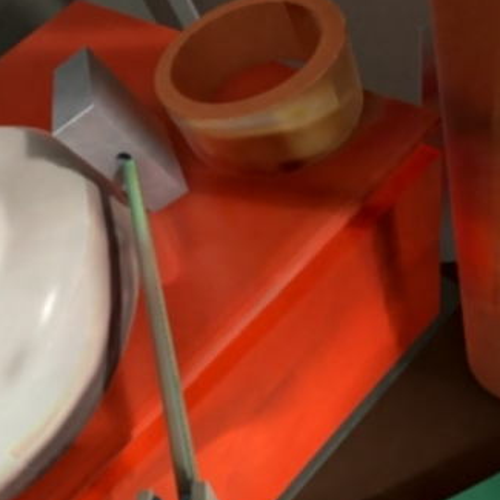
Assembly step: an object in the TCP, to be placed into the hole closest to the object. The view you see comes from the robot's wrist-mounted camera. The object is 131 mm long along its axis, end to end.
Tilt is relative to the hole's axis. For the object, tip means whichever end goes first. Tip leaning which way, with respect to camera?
Toward the camera.
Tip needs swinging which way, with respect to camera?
Away from the camera.
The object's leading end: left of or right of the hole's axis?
Right
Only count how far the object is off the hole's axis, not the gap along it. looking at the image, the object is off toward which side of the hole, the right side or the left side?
the right side
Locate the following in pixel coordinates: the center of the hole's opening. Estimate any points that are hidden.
(122, 158)
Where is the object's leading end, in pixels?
(129, 164)
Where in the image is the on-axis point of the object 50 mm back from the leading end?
(150, 277)
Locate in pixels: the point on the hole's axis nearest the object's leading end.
(123, 161)
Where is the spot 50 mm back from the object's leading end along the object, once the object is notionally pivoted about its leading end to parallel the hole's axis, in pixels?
(150, 263)
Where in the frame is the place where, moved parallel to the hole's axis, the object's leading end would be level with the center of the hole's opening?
(129, 161)
